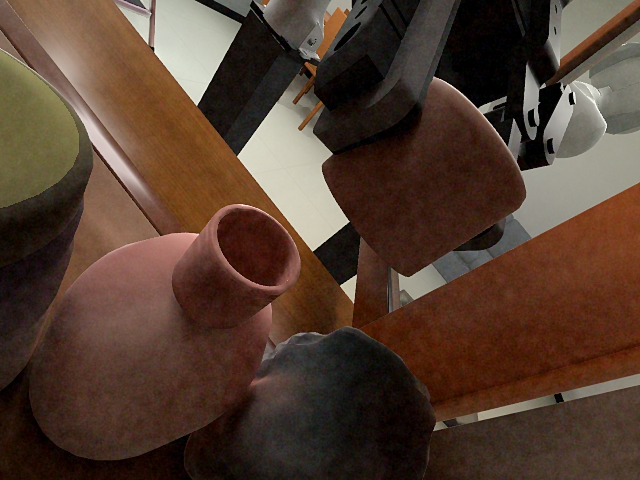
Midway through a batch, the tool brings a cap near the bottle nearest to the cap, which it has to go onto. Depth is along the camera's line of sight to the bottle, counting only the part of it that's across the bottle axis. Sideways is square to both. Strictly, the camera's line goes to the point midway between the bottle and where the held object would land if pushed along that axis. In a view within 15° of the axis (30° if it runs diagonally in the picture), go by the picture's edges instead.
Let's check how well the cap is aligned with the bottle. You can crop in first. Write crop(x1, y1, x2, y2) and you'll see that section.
crop(160, 0, 550, 390)
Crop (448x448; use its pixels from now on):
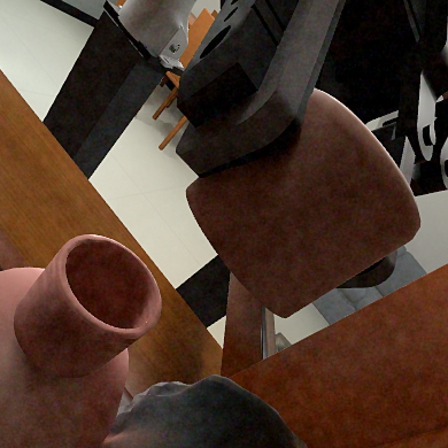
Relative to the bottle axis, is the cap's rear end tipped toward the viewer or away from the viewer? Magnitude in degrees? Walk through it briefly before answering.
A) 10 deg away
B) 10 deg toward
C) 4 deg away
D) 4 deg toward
If it were straight, the cap would be seen about 68° from end-on
It's seen about 78° from end-on
Its rear end leans 78 - 68 = 10° away from the viewer, so its lower end points toward the viewer
Final answer: A
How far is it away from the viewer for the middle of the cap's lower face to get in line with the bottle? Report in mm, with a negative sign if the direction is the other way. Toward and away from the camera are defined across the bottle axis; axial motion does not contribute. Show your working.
Lower end at [240, 249], bottle at [114, 282]
Gap along the axis ≈ 29.8 mm
Pushed straight on, it lands at [154, 316]
Its miss has a component of 6.9 px away from the viewer
Scale that way ≈ 2.62 px/mm
Offset = 6.9 / 2.62 = 2.6 mm
Final answer: -2.6
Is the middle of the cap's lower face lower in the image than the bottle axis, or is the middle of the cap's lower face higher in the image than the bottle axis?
lower
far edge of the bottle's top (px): [143, 262]
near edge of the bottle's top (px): [75, 310]
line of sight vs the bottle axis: 49 deg
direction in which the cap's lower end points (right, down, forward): [-0.73, 0.57, 0.37]
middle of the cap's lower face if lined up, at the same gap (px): [195, 204]
